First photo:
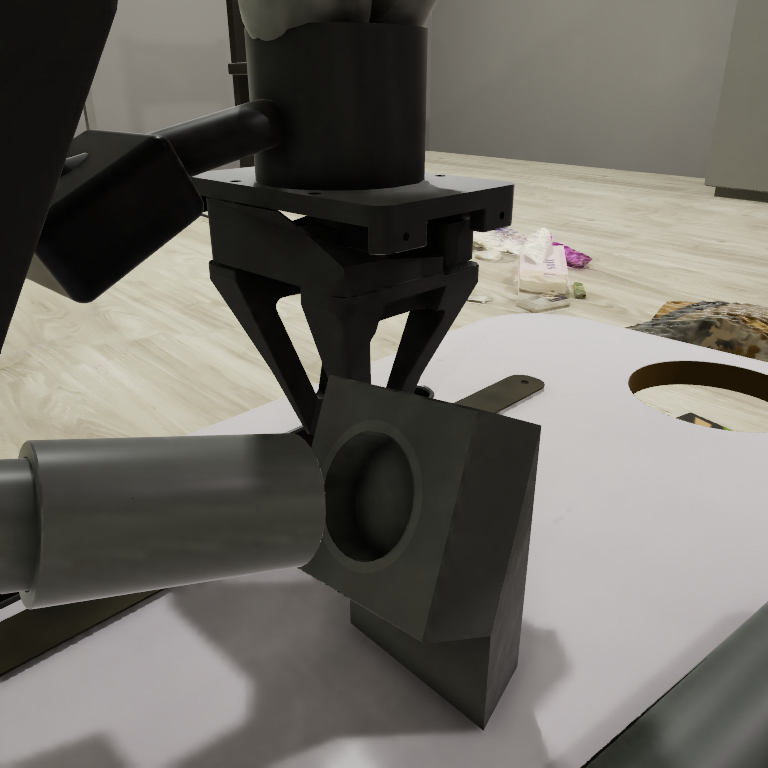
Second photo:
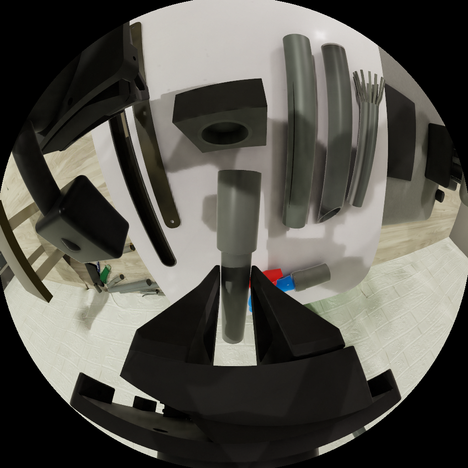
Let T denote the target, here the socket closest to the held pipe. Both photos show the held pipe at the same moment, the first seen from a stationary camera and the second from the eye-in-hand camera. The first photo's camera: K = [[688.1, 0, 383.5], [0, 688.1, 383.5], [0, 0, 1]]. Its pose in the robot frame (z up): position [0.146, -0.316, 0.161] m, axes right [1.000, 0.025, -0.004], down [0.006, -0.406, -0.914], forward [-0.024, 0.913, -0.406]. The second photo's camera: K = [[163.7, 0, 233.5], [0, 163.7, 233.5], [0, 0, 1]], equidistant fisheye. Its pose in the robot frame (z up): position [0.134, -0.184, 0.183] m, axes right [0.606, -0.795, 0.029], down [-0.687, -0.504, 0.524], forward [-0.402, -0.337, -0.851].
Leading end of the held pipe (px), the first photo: (292, 499)
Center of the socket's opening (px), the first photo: (365, 494)
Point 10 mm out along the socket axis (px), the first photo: (333, 491)
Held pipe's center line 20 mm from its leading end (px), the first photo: (195, 508)
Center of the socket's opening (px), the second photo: (224, 134)
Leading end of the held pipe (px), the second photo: (239, 172)
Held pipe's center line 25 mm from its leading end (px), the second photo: (238, 212)
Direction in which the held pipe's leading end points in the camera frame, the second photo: [0.03, -0.96, -0.28]
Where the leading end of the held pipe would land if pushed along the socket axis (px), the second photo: (237, 133)
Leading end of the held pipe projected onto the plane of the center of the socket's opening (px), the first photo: (387, 507)
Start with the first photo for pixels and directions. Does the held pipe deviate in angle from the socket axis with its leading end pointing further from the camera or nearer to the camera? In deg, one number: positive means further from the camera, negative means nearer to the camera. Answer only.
-9
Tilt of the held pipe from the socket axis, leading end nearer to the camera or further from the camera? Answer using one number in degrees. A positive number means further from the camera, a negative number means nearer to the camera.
-9
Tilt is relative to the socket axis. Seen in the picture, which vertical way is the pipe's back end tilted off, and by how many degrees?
Down, 9°
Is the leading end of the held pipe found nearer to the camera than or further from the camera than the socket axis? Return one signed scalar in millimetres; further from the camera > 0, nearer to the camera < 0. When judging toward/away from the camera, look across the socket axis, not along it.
-7.4
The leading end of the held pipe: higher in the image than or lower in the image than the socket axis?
Lower
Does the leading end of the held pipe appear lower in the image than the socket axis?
Yes
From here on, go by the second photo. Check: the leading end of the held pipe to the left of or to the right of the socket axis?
Right
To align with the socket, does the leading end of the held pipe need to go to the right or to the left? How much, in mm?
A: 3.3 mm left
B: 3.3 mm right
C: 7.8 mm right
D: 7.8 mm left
D
